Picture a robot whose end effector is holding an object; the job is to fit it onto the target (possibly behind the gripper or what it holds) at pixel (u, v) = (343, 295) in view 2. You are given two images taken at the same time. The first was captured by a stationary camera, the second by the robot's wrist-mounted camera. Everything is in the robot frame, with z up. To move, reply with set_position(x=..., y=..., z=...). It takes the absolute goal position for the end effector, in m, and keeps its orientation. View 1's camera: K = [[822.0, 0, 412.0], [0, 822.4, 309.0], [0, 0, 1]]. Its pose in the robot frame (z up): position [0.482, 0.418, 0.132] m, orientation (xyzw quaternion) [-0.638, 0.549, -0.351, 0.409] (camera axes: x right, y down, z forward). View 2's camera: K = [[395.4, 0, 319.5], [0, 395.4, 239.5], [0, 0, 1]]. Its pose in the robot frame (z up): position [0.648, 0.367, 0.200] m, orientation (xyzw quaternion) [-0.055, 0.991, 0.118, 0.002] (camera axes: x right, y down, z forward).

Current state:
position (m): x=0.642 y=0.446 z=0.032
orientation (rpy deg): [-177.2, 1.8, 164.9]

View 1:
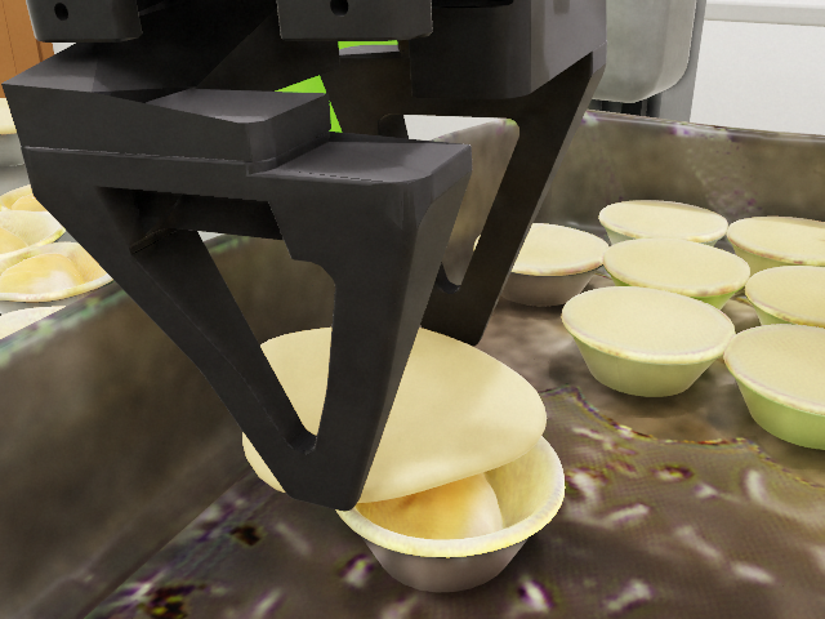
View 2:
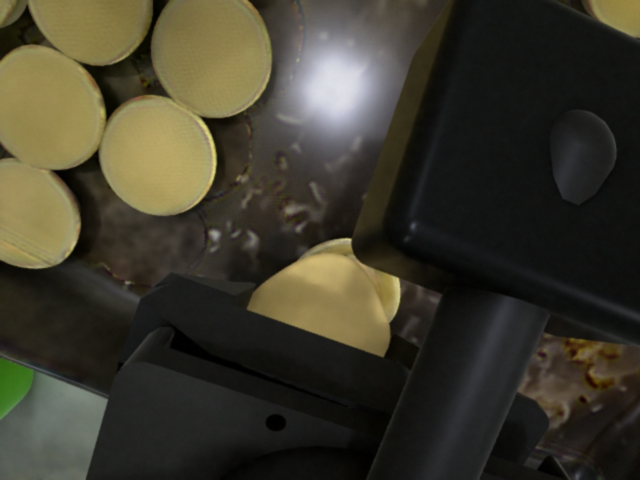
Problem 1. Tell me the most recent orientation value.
[-177.2, 1.8, 164.9]

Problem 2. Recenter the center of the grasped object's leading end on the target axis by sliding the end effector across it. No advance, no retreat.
set_position(x=0.632, y=0.433, z=0.032)

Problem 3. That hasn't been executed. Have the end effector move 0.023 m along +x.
set_position(x=0.665, y=0.446, z=0.032)
